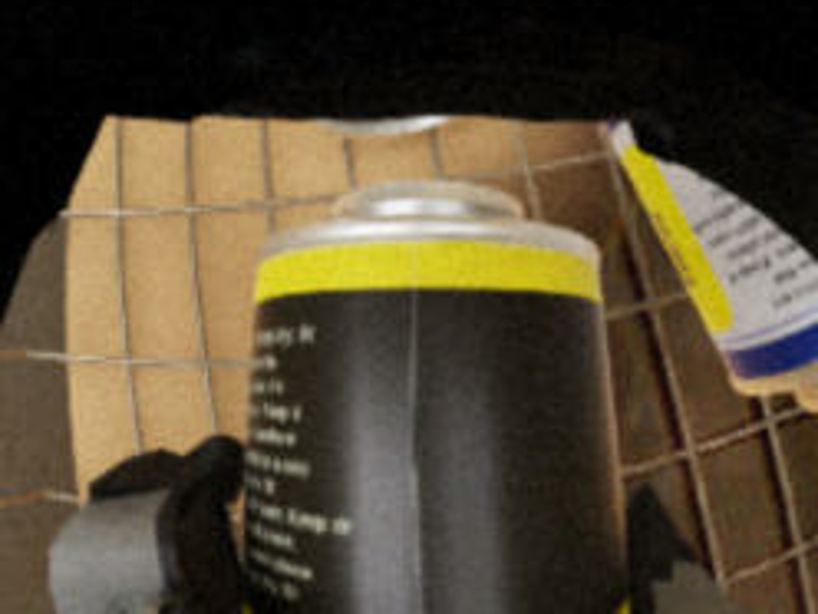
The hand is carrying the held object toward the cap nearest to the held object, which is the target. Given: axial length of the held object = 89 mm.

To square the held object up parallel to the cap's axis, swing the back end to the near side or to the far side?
far side
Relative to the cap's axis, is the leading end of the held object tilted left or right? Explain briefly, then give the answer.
Leading end at (427, 216)
50 mm back along its center line: (431, 457)
If it were straight, that would be at (480, 448)
The difference has a component of 48.7 px left
At about 5.32 px/mm, that's 48.7 / 5.32 = 9.2 mm
Its back end leans asin(9.2 / 50) = 11° that way, so its leading end points right
Answer: right
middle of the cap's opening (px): (401, 99)
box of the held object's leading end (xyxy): [331, 180, 523, 244]
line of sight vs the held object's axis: 71 deg
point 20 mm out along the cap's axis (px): (418, 184)
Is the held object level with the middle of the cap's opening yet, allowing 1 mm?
no
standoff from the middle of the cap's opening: 27.2 mm
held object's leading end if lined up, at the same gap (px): (425, 216)
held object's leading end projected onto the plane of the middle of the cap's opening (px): (403, 99)
